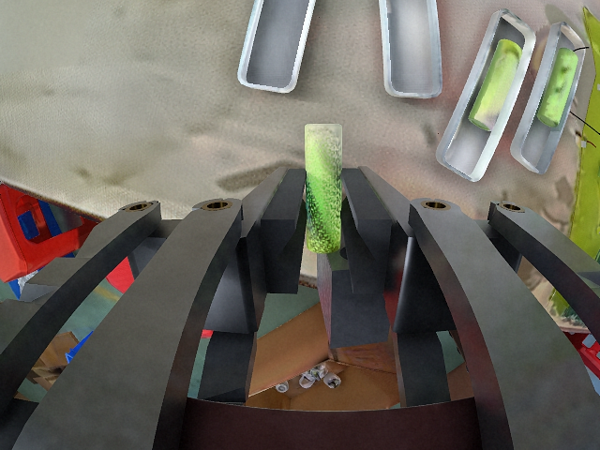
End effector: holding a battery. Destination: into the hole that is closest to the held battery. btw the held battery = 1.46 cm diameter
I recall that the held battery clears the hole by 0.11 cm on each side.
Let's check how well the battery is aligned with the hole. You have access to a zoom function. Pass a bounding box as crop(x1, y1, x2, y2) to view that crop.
crop(230, 130, 410, 310)
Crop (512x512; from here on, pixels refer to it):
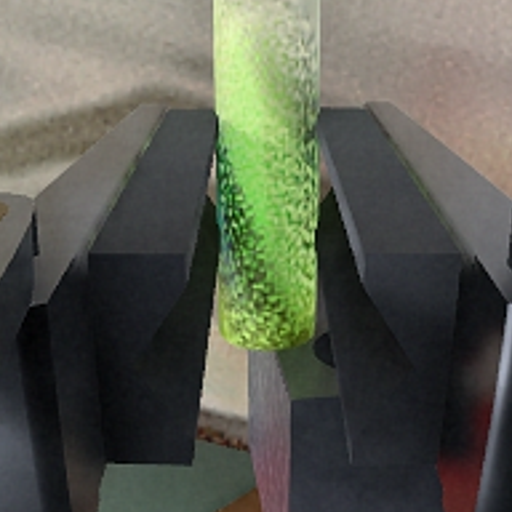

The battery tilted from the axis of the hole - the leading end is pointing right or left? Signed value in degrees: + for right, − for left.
-1

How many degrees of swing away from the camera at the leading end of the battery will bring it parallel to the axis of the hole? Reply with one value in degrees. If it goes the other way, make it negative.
3

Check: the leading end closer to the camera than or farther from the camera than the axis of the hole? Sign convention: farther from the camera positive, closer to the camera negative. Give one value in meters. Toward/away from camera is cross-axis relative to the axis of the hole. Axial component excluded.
0.0018

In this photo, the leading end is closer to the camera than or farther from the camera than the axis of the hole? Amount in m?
Farther, 0.0018 m

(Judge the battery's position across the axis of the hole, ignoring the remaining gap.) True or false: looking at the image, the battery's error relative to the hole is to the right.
False

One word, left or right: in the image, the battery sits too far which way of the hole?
left
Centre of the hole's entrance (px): (368, 348)
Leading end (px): (266, 333)
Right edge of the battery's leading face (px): (315, 335)
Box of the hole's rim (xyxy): [311, 325, 423, 374]
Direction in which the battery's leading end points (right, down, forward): [0.02, 0.95, 0.31]
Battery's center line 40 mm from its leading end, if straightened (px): (262, 69)
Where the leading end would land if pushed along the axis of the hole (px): (266, 341)
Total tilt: 3 degrees
